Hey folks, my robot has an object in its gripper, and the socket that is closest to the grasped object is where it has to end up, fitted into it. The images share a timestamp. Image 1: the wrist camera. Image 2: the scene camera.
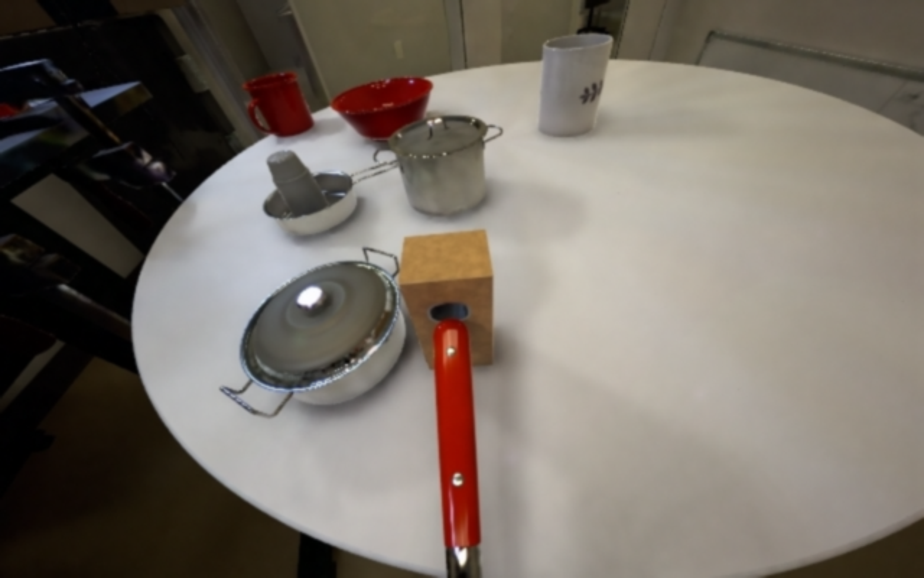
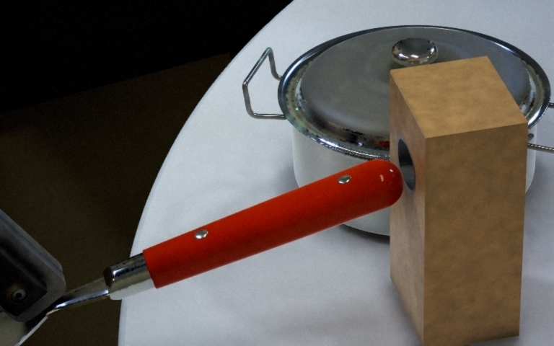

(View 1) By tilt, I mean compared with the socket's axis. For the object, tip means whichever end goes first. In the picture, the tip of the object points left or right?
left

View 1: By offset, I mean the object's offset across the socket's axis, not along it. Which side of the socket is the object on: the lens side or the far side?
the far side

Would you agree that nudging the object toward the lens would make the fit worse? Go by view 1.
No

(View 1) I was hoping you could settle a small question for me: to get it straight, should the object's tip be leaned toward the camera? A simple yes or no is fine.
No
